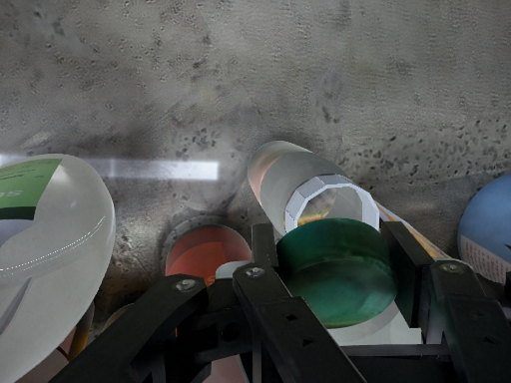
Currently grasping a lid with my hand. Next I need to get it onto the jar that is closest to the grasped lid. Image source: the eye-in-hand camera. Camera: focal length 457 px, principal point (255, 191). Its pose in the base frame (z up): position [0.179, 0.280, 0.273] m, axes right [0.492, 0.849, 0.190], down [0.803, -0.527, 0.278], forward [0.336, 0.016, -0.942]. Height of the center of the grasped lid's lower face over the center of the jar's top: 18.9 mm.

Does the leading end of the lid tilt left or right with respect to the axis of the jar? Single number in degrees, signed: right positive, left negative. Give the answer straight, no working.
8
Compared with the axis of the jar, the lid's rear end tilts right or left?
Left
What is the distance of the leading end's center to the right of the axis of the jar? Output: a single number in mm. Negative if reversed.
-10.6
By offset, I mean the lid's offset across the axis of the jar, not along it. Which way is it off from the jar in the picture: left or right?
Left
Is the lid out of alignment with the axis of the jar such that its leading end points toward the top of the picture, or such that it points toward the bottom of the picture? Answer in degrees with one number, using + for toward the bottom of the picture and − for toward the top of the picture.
-26
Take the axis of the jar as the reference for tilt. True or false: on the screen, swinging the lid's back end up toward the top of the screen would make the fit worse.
False
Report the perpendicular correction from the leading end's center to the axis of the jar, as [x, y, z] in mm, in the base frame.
[2.2, 11.0, 0.0]
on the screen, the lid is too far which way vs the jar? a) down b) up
a
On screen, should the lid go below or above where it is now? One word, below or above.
above
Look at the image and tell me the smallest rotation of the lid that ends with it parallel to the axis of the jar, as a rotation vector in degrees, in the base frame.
[-20, -18, 0]
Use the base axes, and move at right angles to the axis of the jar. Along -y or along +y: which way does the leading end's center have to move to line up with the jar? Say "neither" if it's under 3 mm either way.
+y
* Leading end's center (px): (327, 256)
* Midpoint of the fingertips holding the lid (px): (324, 243)
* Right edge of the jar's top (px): (379, 223)
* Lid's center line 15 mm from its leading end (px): (334, 291)
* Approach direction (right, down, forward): [-0.19, -0.28, 0.94]
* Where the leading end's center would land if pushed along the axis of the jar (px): (311, 237)
